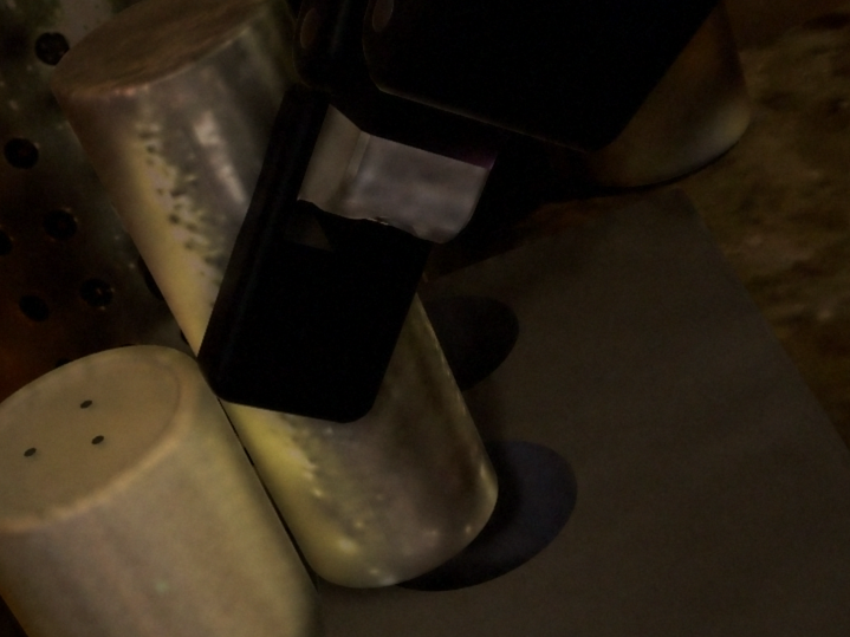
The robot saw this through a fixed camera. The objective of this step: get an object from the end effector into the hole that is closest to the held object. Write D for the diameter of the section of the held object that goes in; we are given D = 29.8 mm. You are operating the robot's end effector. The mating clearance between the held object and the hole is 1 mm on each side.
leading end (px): (401, 516)
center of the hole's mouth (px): (469, 512)
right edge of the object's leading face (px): (495, 473)
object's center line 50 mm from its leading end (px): (260, 229)
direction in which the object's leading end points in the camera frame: [0.36, 0.77, 0.54]
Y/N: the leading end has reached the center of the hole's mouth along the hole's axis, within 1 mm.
yes
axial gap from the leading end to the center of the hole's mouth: 0.8 mm
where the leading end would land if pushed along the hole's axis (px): (403, 521)
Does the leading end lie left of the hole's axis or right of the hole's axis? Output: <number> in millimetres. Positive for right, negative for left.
-9.0
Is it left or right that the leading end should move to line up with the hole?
right
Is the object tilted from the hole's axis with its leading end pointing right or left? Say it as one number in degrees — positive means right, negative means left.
1.3
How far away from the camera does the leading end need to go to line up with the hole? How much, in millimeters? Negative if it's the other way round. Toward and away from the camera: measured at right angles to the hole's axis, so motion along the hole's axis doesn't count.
-4.4
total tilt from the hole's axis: 1.4 degrees
